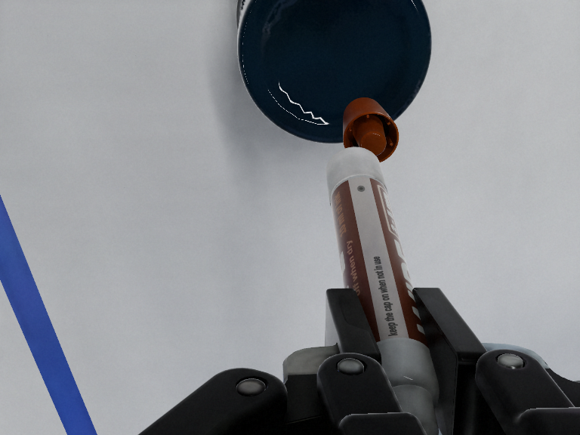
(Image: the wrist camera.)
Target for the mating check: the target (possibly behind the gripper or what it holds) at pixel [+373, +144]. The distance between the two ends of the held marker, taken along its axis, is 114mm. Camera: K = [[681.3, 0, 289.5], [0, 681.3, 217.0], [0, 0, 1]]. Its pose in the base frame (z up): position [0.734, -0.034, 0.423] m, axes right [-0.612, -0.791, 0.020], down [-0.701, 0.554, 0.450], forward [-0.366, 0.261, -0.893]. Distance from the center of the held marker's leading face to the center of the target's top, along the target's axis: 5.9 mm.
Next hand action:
Swing the held marker's back end 10 degrees toward the camera, pivoting on its leading end. Shift the held marker 9 mm right and 4 mm toward the camera. Then push it straight on.

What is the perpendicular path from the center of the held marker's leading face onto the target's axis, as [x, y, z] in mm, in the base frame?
[0.8, -9.6, 0.0]

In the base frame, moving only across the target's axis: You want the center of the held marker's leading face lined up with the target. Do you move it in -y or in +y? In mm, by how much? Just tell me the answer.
10 mm -y

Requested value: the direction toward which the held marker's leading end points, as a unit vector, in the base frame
[0.15, -0.09, -0.98]

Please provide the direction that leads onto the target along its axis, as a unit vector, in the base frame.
[0.00, 0.00, -1.00]
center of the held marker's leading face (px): (352, 170)
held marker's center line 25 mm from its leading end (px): (362, 216)
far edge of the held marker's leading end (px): (359, 191)
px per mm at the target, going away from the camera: 2.8
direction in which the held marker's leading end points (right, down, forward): [-0.04, -0.60, 0.80]
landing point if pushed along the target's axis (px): (350, 163)
